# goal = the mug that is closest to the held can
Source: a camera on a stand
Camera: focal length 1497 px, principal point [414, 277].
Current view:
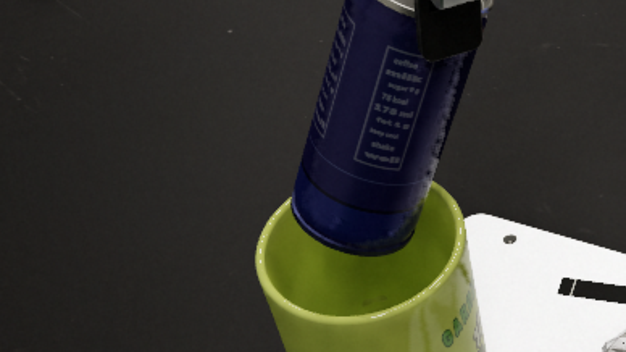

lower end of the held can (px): [352, 216]
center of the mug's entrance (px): [359, 240]
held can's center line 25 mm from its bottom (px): [368, 165]
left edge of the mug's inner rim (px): [263, 266]
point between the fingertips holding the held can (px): [423, 15]
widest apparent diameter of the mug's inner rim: 196 px
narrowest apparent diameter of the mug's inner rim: 139 px
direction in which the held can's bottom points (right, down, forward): [-0.26, 0.76, 0.60]
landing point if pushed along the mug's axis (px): [359, 241]
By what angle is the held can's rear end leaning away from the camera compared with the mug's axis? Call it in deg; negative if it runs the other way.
4
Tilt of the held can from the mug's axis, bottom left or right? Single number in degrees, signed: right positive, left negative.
-26
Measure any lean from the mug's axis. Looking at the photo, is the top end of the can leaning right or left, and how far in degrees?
Right, 26°
